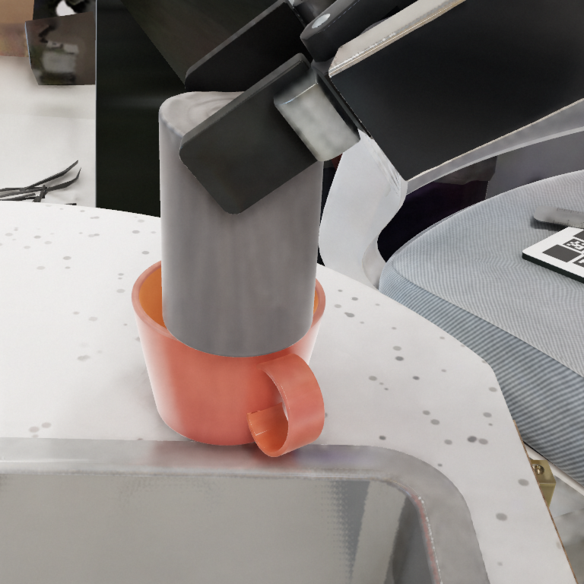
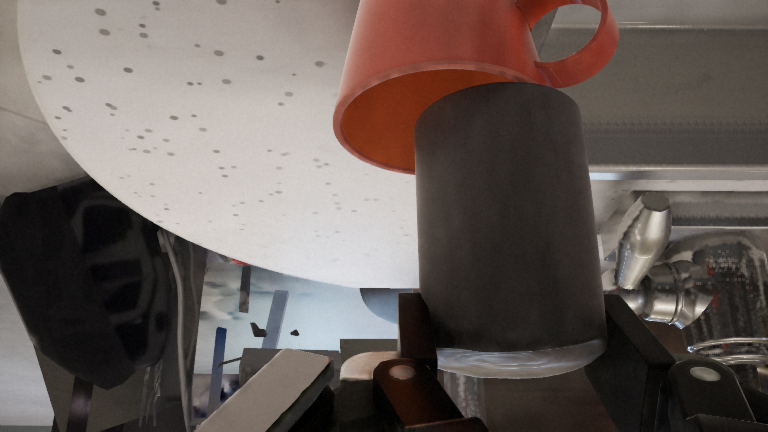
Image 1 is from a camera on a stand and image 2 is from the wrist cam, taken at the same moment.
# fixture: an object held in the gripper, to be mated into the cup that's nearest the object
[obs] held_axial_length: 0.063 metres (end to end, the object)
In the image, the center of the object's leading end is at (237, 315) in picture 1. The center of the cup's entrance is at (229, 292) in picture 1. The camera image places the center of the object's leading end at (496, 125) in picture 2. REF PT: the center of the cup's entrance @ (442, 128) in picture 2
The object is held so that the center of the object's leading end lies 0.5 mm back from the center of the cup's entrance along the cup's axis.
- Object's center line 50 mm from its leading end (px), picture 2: (511, 312)
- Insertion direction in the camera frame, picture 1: [-0.06, 0.86, 0.51]

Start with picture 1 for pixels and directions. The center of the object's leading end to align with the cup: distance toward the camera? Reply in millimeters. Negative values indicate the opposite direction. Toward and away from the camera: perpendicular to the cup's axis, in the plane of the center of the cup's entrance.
-14

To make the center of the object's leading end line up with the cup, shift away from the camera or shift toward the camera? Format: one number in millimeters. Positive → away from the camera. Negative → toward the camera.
14
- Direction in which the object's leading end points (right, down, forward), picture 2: [-0.01, -0.93, 0.38]

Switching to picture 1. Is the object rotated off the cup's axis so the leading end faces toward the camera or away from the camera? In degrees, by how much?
Away, 1 degree
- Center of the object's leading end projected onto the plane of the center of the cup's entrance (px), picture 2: (496, 124)
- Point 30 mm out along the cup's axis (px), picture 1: (232, 201)
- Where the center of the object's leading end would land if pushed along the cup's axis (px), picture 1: (237, 316)
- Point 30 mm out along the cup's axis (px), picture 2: (446, 234)

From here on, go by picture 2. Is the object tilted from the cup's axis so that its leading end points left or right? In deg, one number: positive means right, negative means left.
-1

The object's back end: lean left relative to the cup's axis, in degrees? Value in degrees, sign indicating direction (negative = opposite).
-1
